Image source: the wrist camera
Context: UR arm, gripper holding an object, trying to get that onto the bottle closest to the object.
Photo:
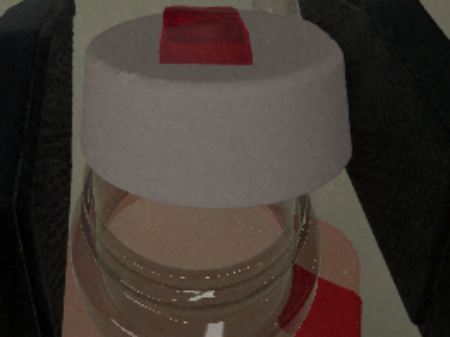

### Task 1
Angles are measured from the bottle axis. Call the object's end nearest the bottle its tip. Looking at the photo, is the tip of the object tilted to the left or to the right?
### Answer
To the right.
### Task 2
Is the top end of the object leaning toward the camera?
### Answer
No
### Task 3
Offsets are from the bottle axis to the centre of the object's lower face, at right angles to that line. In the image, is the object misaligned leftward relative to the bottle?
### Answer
No
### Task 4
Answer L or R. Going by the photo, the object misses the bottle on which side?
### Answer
R
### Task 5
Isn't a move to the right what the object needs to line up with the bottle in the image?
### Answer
No
